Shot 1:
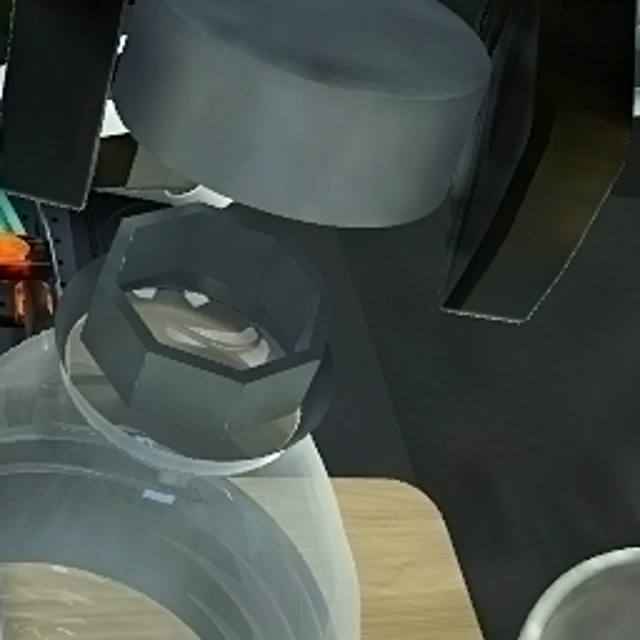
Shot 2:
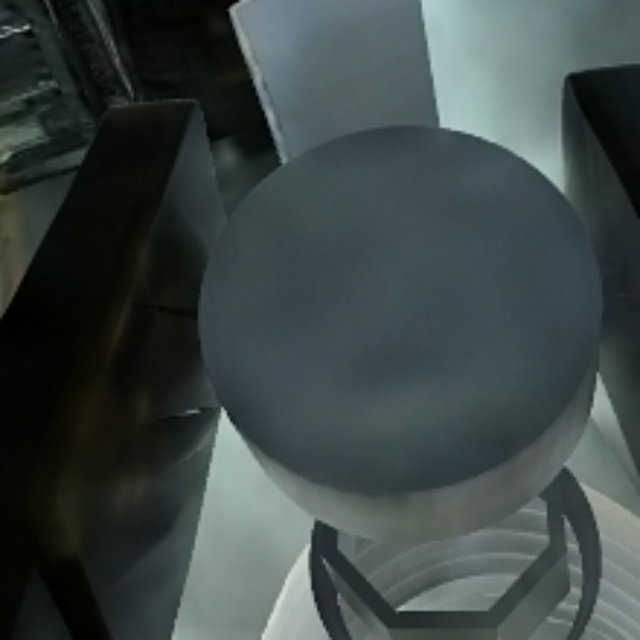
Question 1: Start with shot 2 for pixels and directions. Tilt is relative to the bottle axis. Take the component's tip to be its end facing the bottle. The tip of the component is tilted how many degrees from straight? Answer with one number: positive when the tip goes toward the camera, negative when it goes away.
-12°

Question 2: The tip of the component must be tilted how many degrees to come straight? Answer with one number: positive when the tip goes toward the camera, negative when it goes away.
+12°

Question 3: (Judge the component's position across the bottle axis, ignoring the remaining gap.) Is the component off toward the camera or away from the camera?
away from the camera

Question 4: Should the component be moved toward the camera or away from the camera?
toward the camera

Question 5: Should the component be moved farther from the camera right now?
No
